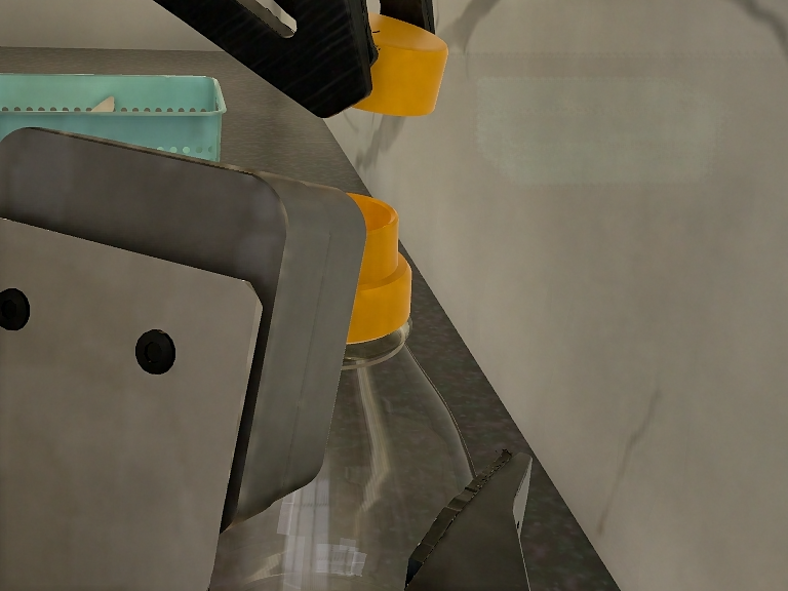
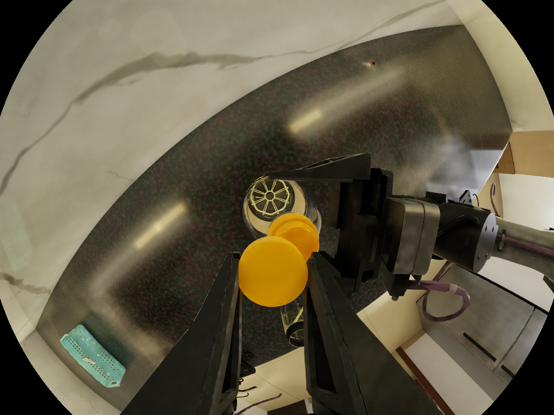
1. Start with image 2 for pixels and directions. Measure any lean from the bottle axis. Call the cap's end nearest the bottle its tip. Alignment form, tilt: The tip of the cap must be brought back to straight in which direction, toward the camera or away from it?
The tip must be brought back 10° toward the camera.
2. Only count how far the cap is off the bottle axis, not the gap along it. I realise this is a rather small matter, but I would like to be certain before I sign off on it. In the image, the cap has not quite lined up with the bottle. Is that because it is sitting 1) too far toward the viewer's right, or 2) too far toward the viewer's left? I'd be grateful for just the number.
2
